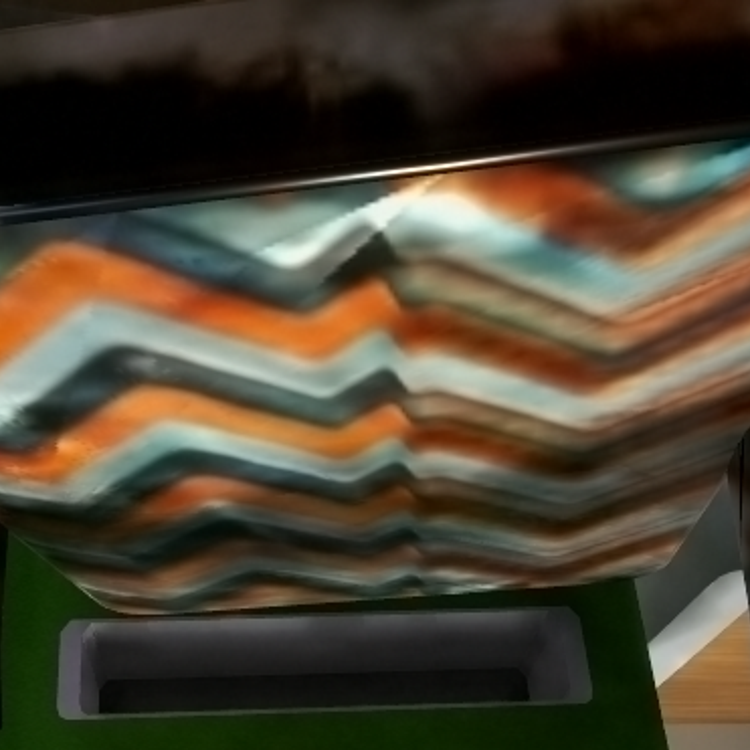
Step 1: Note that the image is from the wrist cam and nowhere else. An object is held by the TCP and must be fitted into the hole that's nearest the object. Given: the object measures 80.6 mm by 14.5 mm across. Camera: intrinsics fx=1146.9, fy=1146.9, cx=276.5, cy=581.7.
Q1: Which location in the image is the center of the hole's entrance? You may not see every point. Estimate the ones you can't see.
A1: x=324, y=661
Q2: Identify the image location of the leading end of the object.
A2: x=375, y=553
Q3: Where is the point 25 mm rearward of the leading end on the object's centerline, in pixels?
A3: x=363, y=500
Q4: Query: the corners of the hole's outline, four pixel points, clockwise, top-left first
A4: x=82, y=623, x=557, y=610, x=572, y=699, x=78, y=715
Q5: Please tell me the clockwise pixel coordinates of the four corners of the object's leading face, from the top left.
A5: x=129, y=527, x=630, y=486, x=642, y=582, x=130, y=619
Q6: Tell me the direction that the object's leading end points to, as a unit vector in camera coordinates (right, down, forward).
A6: [0.14, 0.25, 0.96]
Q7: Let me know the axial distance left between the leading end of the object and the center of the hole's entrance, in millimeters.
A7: 30.8
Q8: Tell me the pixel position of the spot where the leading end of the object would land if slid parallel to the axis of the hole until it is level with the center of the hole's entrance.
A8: x=357, y=638
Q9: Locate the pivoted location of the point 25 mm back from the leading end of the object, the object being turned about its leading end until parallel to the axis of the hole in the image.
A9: x=395, y=462
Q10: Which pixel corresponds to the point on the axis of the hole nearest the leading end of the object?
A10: x=337, y=579
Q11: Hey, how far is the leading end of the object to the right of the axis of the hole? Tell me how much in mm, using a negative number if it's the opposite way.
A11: 4.8
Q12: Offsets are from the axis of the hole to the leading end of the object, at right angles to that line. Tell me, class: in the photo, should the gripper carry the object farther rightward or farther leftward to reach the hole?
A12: It should carry it farther leftward.
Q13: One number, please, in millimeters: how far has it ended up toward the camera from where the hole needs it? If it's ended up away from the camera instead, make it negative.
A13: -5.4 mm
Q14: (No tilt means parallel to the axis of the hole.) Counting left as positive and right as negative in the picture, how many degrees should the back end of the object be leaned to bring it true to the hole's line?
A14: -7°
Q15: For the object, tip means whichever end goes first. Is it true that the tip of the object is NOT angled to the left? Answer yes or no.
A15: yes
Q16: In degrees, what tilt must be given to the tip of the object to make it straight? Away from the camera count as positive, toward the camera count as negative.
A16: -14°
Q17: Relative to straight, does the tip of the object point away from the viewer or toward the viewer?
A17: away
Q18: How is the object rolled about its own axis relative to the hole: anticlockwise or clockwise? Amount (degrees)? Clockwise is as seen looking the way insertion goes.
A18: 1° clockwise
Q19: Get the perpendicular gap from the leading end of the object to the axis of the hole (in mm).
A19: 7.2
